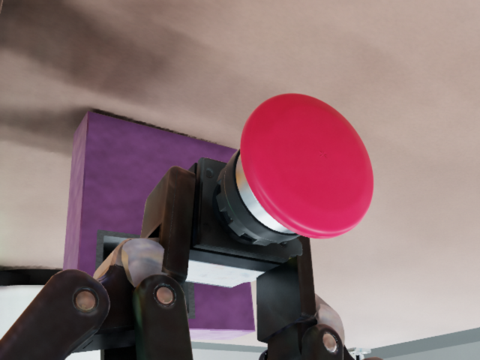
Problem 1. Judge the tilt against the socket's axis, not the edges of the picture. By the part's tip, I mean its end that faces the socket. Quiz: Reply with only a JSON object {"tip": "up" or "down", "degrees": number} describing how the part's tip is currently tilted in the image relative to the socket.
{"tip": "up", "degrees": 4}
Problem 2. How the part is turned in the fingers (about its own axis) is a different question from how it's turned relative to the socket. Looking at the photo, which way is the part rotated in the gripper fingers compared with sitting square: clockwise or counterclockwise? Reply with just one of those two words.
counterclockwise
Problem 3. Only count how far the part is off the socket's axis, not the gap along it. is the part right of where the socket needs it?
yes
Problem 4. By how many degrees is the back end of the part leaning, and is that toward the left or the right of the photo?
4°, toward the left.
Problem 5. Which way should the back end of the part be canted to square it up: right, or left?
It should be canted right.
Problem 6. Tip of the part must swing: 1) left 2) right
1
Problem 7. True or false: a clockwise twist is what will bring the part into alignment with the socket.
False
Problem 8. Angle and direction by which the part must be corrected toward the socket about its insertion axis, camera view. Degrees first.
5° counterclockwise
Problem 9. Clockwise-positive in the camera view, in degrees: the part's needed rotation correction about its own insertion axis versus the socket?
-5°
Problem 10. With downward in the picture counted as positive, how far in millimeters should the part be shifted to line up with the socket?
+3.7 mm
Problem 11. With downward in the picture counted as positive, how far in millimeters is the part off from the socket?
-3.7 mm
